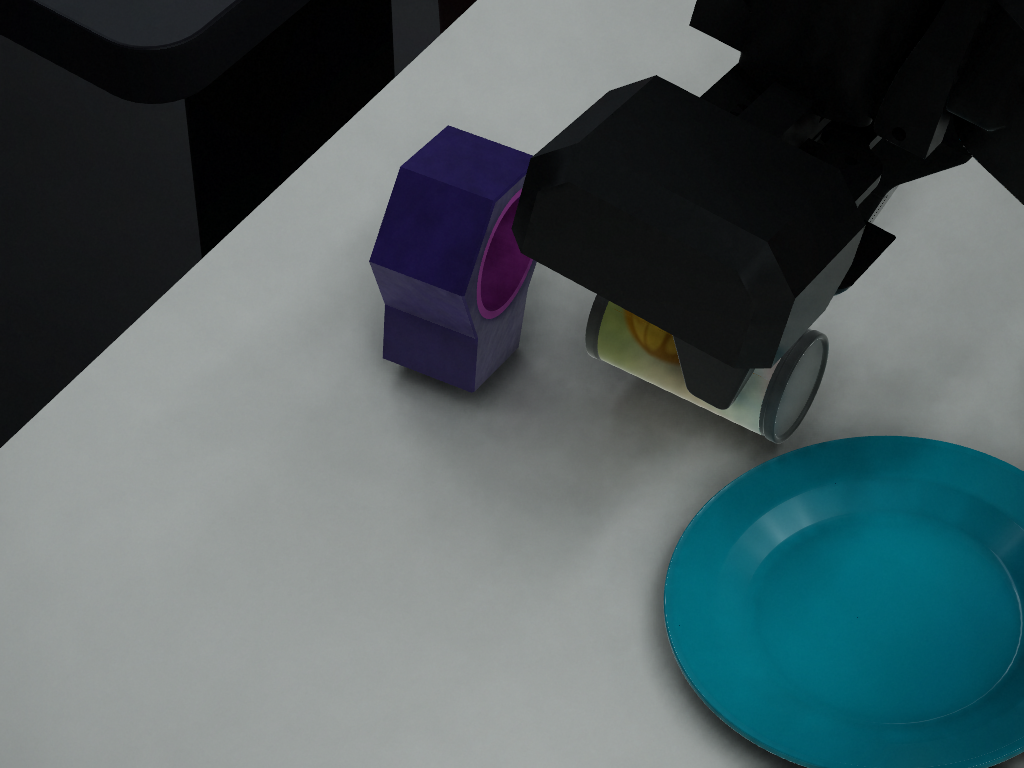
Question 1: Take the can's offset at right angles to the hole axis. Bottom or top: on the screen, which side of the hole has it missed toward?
bottom
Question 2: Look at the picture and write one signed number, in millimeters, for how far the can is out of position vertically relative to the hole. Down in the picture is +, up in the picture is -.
+3 mm
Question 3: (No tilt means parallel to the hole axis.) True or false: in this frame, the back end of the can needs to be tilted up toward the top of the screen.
True
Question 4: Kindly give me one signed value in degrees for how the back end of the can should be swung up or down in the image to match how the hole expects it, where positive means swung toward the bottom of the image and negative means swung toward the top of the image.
-3°
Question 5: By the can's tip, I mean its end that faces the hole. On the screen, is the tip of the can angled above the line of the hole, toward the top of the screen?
Yes
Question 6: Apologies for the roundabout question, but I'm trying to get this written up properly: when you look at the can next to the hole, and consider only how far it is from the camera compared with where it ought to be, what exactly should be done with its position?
Move it closer to the camera
